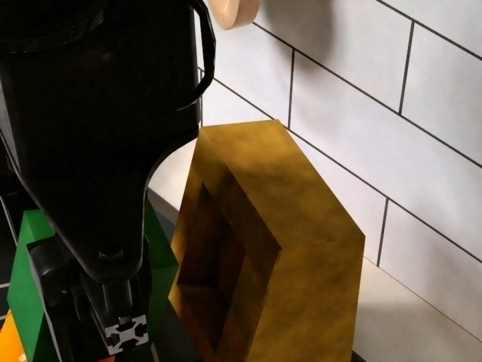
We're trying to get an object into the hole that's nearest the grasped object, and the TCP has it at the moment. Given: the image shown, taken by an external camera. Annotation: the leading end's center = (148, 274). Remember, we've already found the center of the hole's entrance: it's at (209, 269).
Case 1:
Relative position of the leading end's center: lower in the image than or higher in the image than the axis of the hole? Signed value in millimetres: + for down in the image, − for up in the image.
-1
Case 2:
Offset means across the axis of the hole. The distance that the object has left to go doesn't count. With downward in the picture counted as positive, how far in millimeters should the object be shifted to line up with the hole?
+1 mm
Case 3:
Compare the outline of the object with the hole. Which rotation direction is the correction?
Counterclockwise
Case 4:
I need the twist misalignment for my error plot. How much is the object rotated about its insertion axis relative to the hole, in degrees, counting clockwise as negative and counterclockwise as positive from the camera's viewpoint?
-6°
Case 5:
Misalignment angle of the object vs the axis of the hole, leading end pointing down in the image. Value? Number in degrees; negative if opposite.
1
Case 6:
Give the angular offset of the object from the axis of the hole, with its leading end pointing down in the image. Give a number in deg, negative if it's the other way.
1
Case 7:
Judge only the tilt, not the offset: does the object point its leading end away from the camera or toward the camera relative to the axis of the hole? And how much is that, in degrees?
0°
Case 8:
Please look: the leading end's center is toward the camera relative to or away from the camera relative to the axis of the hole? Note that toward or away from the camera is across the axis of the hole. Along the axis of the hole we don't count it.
Away
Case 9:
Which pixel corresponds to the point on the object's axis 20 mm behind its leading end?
(83, 283)
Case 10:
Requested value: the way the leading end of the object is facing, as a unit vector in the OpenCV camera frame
[0.89, -0.09, 0.45]
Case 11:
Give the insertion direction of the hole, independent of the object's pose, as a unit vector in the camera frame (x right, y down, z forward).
[0.88, -0.11, 0.46]
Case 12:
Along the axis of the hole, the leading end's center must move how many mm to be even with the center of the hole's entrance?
19 mm
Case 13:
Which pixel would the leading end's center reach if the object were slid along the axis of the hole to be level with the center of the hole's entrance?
(206, 264)
